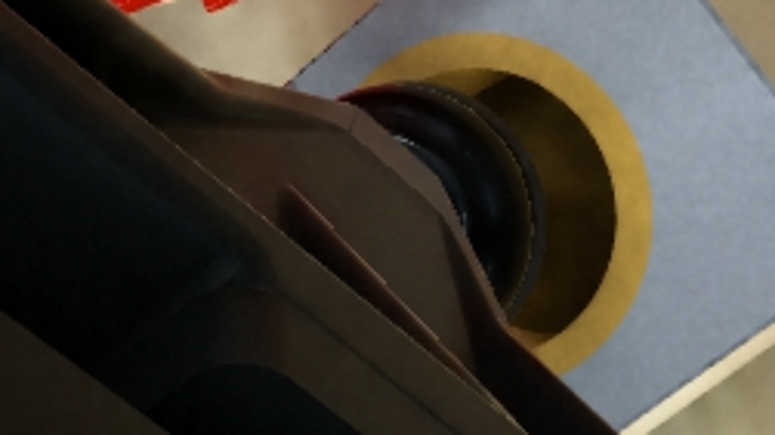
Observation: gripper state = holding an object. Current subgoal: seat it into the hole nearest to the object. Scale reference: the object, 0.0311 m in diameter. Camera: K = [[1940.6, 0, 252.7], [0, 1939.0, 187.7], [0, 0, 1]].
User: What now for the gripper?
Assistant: Tilt the object's tail end 4.4° away from the viewer, pivoting on its leading end. Shift the object 6.8 mm toward the viewer. Then guide it straight in.
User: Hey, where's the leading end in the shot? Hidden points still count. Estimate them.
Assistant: (410, 222)
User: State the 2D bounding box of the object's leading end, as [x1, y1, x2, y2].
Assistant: [280, 81, 548, 362]
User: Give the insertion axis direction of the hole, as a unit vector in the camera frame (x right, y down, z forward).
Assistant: [0.47, -0.05, 0.88]
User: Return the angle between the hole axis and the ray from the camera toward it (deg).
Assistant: 21.5
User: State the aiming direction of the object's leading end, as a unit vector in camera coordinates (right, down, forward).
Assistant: [0.39, -0.05, 0.92]
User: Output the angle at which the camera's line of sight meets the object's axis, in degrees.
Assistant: 19.0
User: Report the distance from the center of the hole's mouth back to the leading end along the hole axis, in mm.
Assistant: 2.1
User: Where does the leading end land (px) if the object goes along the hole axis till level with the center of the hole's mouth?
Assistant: (417, 221)
